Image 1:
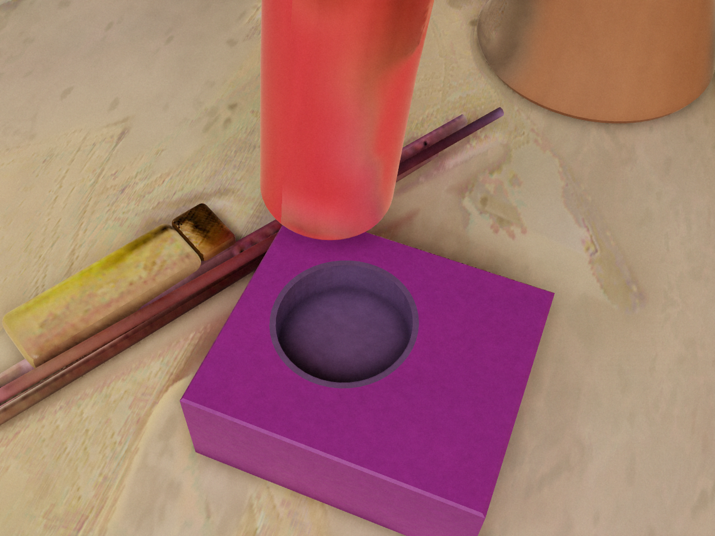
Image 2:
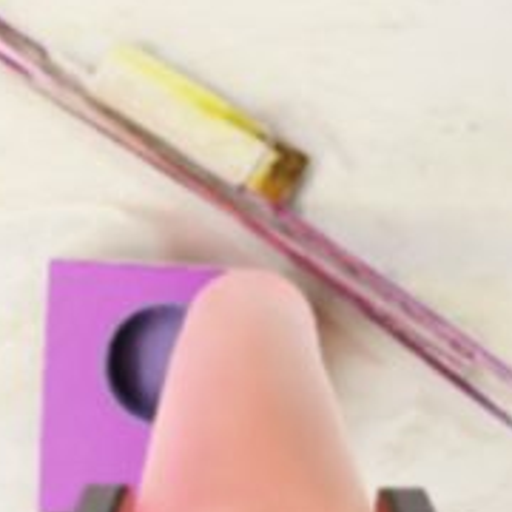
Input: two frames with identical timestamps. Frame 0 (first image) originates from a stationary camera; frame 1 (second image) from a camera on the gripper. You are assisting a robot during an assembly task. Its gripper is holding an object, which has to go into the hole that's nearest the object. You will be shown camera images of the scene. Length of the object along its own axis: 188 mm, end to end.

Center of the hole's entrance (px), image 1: x=344, y=320
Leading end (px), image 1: x=327, y=188
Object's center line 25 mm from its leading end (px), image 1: x=335, y=124
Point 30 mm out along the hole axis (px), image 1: x=346, y=255
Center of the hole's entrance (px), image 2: x=167, y=366
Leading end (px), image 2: x=250, y=331
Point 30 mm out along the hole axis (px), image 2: x=160, y=382
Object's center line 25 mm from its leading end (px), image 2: x=251, y=351
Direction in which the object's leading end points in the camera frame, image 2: [0.00, -0.30, 0.95]
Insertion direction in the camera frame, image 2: [0.00, -0.22, 0.98]
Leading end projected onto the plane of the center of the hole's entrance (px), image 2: x=249, y=322
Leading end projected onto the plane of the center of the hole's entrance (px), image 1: x=327, y=241
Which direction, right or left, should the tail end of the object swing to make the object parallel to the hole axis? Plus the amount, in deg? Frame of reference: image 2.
0 degrees
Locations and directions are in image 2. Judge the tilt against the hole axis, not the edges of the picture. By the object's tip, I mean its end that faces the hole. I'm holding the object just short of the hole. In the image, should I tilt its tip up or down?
Down
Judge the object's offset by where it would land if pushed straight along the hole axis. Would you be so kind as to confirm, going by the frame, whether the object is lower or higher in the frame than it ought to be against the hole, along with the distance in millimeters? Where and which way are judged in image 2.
Higher, 13.4 mm
